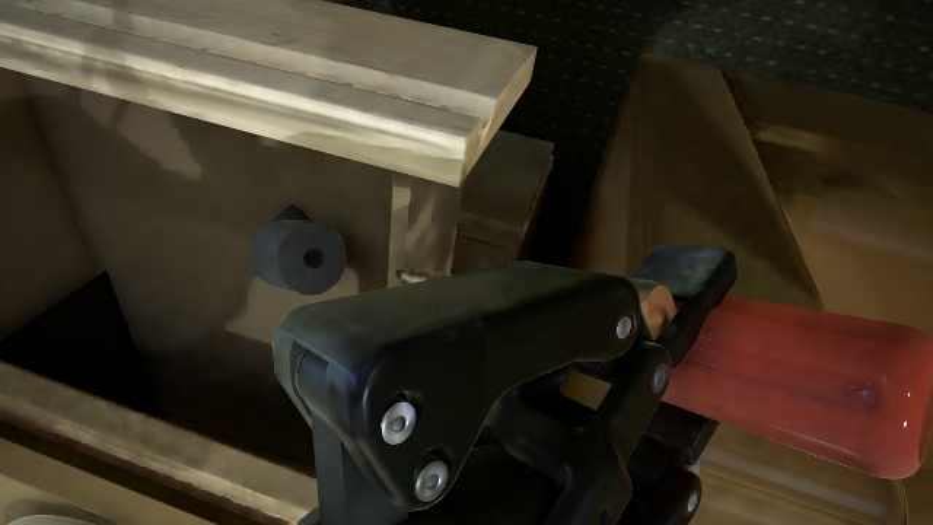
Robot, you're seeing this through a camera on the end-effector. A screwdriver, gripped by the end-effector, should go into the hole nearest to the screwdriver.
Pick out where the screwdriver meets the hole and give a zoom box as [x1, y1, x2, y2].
[260, 150, 470, 360]
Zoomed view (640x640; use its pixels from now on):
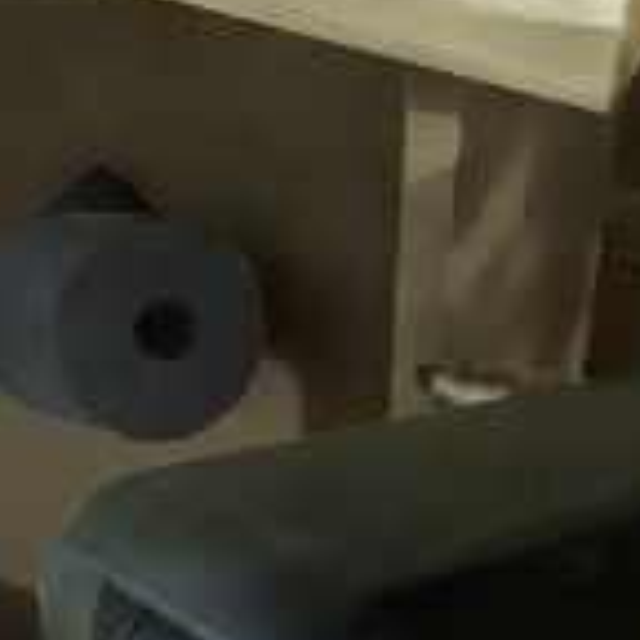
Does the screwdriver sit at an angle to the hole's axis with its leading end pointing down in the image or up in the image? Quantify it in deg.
Up, 3 degrees
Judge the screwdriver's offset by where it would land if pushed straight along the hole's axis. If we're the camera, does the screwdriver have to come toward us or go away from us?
away from us
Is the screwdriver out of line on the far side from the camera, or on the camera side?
On the camera side, 5.7 mm.
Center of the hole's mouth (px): (164, 330)
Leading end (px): (416, 372)
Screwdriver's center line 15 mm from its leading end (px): (475, 387)
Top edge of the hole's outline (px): (170, 298)
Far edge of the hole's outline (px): (193, 335)
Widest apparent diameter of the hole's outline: 64 px
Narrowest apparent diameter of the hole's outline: 59 px
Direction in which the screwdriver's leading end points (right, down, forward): [-0.66, -0.13, 0.74]
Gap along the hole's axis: 96.1 mm
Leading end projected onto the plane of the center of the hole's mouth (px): (138, 325)
